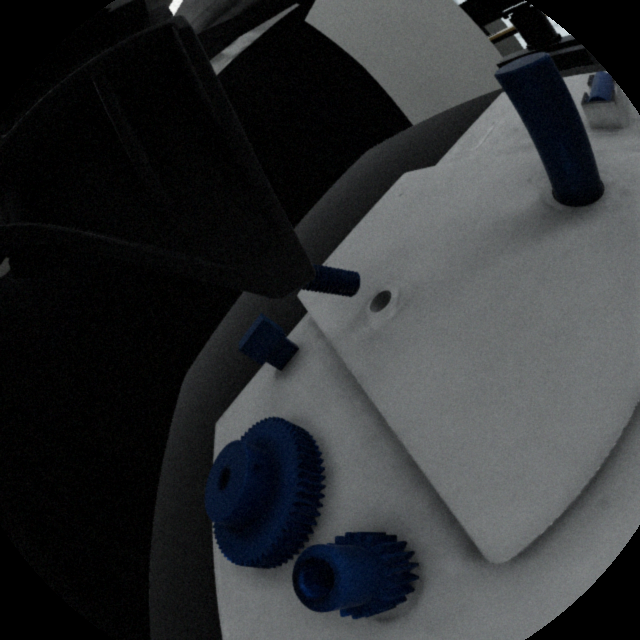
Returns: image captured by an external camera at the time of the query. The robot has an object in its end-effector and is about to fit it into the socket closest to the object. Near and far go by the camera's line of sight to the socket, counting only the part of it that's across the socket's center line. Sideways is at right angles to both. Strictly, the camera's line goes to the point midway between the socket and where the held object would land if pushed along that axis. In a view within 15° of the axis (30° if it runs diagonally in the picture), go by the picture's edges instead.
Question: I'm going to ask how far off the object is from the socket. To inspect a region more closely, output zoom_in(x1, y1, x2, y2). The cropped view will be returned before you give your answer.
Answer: zoom_in(290, 220, 410, 340)
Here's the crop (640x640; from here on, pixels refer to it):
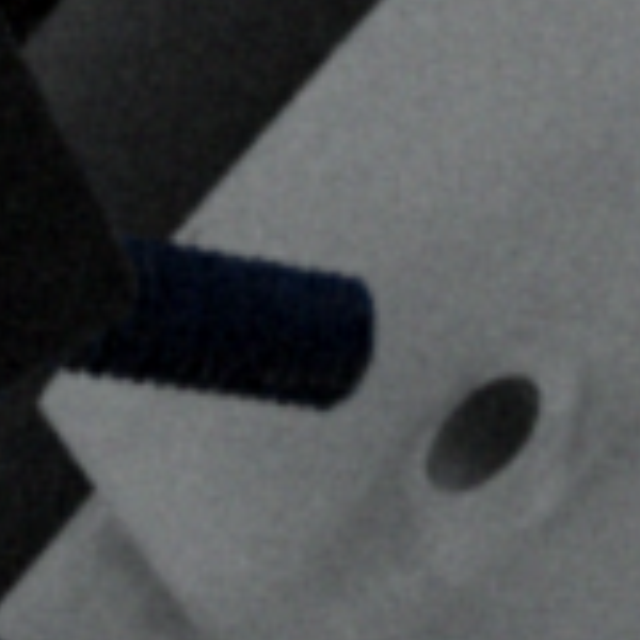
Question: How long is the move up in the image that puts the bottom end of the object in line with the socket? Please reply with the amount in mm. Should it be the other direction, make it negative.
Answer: +2.0
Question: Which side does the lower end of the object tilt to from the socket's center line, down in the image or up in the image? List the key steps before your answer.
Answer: Lower end at [340, 344]
10 mm back along its center line: [186, 318]
If it were straight, that would be at [222, 235]
The difference has a component of 84.8 px down in the image
At about 17.81 px/mm, that's 84.8 / 17.81 = 4.8 mm
Its top leans asin(4.8 / 10) = 29° that way, so its lower end points up in the image
So: up
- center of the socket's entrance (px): [480, 432]
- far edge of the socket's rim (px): [453, 407]
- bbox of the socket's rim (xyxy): [426, 376, 537, 491]
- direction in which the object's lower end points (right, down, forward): [0.92, 0.09, 0.39]
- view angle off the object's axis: 61°
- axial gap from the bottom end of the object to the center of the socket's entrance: 11.1 mm
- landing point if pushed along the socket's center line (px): [457, 454]
